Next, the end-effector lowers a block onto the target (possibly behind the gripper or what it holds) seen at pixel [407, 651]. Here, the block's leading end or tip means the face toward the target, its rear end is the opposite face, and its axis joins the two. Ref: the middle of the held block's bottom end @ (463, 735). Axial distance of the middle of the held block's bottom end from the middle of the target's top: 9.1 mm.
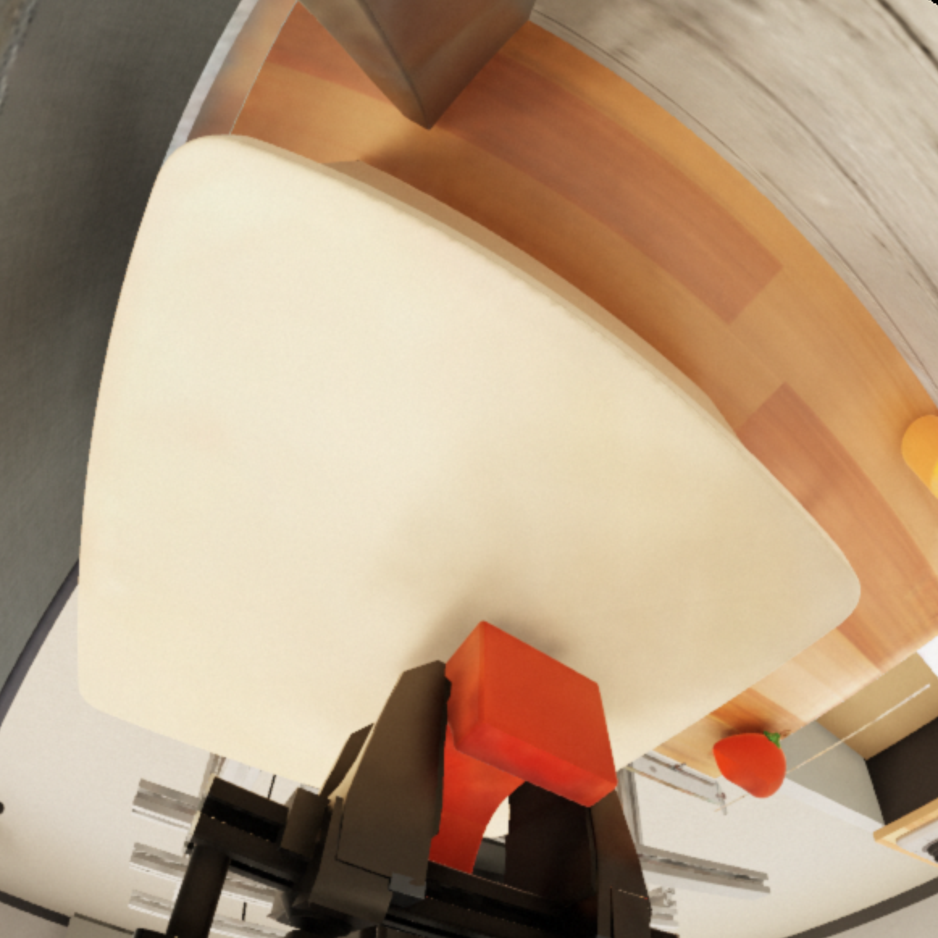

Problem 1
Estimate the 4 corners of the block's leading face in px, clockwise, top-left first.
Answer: (482, 615), (599, 681), (450, 818), (351, 778)
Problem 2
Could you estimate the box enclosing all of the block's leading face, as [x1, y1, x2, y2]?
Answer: [351, 615, 599, 818]
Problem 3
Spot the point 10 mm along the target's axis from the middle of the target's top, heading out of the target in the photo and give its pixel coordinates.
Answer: (403, 688)
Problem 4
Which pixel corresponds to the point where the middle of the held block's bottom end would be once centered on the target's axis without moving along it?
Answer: (403, 684)
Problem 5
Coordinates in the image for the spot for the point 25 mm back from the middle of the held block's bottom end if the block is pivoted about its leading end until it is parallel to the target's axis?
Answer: (460, 835)
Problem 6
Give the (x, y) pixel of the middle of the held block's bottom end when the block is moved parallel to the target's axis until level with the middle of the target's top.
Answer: (464, 703)
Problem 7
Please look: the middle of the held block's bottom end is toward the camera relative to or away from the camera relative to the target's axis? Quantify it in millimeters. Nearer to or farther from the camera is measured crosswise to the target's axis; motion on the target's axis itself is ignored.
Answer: away, 17.7 mm
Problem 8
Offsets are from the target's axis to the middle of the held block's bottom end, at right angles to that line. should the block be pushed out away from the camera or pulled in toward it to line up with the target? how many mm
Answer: pulled in toward the camera, 17.7 mm
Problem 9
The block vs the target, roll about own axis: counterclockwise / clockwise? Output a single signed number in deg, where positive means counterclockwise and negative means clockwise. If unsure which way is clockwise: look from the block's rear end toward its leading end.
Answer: 0
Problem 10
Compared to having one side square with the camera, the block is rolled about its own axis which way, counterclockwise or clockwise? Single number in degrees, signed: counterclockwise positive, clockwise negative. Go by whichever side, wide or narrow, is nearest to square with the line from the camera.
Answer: -31
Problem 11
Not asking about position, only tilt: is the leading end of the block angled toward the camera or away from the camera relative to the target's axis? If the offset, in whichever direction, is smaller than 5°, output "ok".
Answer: away
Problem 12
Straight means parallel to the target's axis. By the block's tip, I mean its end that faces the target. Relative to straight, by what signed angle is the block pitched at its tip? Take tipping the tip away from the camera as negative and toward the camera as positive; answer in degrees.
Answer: -10°
